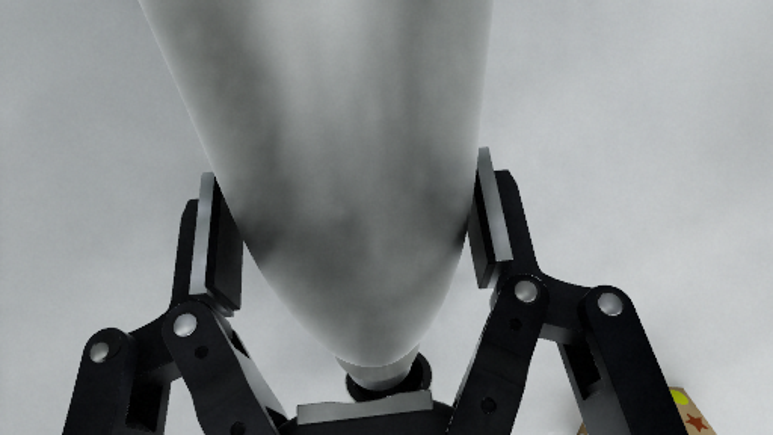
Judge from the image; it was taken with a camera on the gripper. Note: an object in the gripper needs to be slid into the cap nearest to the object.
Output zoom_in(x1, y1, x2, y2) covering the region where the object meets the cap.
zoom_in(260, 95, 600, 435)
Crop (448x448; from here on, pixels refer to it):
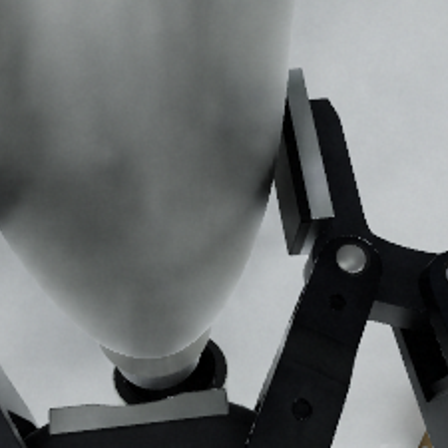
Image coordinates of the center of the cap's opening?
[169, 366]
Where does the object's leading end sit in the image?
[157, 345]
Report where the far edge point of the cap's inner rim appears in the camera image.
[165, 333]
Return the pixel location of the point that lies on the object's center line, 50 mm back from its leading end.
[146, 274]
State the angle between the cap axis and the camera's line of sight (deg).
43.1 degrees
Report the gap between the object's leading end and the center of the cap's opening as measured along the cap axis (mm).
8.9 mm
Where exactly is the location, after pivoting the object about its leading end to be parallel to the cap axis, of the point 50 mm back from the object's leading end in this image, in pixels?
[142, 233]
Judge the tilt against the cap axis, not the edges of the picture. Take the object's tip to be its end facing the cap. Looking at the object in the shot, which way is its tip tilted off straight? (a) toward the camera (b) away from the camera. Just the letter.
b
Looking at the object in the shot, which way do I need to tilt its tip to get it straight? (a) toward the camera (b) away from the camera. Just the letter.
a
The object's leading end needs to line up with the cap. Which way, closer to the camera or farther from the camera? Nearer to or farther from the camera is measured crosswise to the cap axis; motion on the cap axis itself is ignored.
Closer
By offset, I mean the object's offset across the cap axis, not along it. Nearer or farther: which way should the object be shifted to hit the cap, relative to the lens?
Nearer
